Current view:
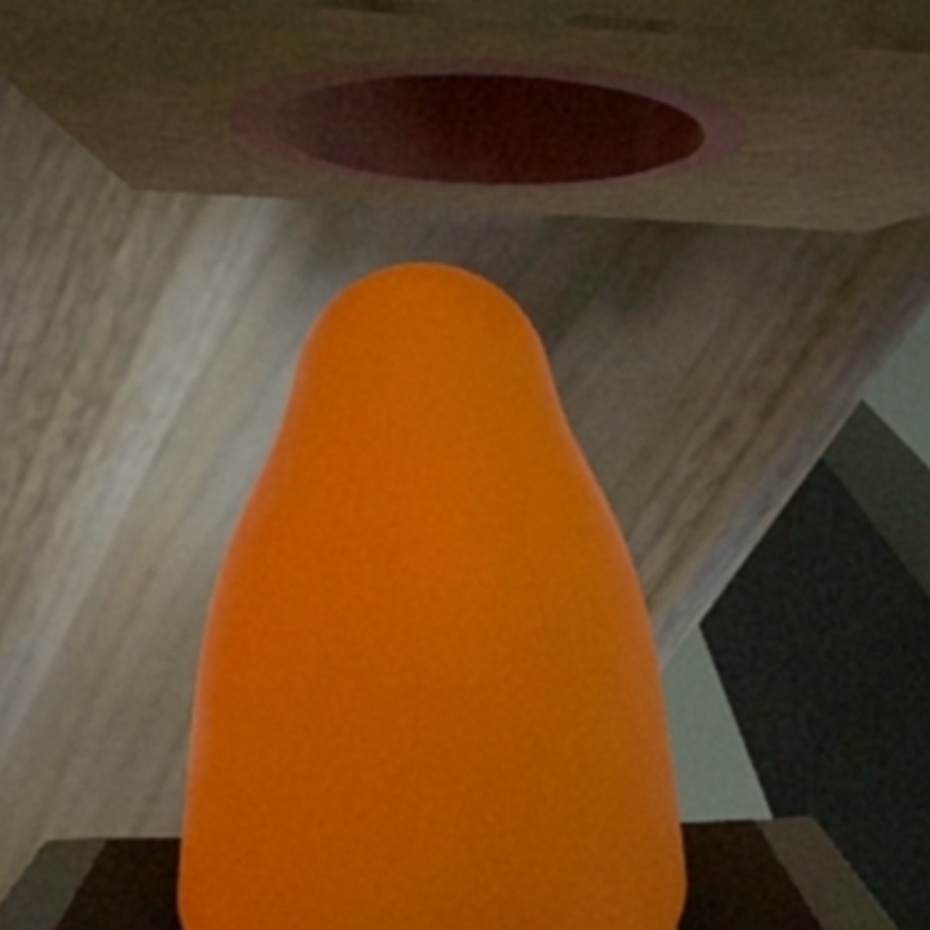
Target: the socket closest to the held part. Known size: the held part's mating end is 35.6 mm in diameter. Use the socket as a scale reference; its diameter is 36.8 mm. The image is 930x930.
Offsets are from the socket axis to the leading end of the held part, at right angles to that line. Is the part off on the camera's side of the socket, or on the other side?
the camera's side
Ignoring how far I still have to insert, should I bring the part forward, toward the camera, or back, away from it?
I should bring it back.
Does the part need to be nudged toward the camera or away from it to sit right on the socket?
Away from it
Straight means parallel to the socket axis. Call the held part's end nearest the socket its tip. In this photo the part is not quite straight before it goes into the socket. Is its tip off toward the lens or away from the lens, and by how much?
Away from the lens, 4°
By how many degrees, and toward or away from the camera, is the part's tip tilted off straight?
4 degrees, away from the camera.
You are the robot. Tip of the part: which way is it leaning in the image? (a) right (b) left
b
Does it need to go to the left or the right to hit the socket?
right
